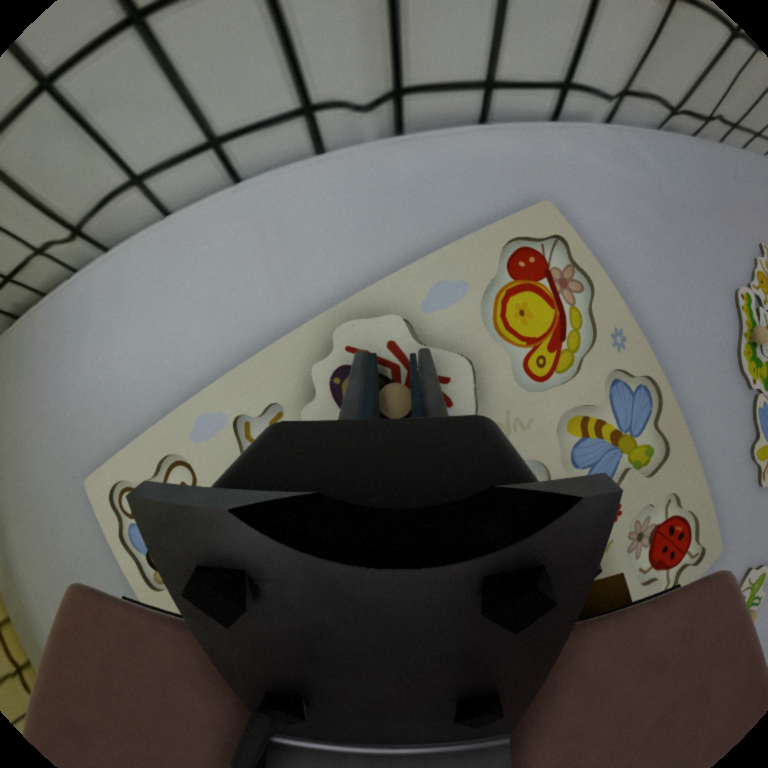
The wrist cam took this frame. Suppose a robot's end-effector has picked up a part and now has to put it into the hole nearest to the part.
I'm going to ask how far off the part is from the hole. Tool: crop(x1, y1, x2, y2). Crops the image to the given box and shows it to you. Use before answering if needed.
crop(200, 260, 550, 610)
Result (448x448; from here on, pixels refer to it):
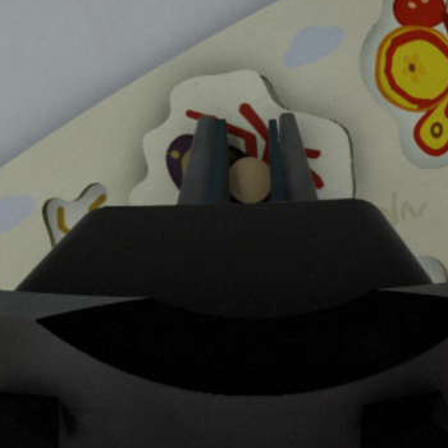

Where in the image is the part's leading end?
(241, 179)

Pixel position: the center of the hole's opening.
(253, 174)

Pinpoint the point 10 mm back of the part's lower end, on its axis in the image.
(240, 177)

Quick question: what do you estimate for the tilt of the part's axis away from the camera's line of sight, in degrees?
3°

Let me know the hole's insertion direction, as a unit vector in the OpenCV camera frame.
[0.07, 0.11, 0.99]

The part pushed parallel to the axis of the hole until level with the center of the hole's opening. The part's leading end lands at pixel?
(242, 180)

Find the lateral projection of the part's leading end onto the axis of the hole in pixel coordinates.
(252, 172)

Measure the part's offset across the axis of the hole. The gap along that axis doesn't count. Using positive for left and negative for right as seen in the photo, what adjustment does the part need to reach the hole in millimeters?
-3 mm

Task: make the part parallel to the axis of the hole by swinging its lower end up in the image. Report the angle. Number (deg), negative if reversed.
-1

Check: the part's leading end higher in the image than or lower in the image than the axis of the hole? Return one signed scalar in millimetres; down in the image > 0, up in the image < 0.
2
